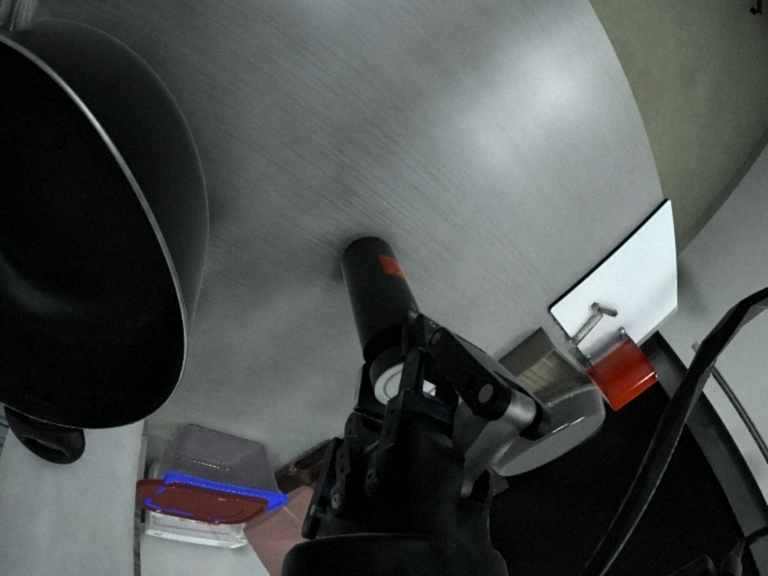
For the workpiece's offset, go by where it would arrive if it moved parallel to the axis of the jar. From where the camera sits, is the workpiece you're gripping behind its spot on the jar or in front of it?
Behind
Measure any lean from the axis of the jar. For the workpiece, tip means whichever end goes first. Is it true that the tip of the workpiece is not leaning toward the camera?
Yes
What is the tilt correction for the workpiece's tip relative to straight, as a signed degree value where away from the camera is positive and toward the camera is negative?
-4°
